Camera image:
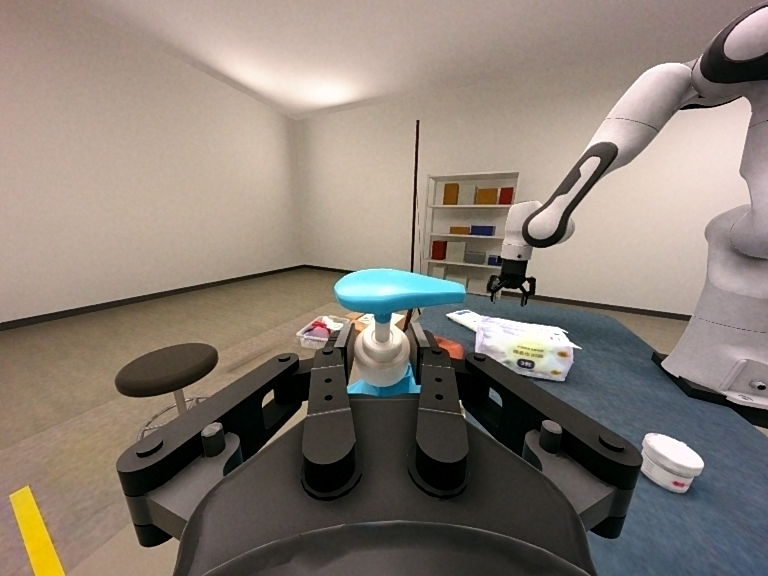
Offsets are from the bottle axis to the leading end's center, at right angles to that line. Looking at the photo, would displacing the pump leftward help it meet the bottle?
No
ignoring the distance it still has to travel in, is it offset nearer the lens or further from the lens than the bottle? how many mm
nearer the lens, 14.0 mm
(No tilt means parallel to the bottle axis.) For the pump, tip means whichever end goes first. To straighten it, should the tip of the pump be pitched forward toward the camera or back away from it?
The tip should be pitched forward toward the camera.
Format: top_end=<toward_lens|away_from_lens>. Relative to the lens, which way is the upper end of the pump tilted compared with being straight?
top_end=toward_lens
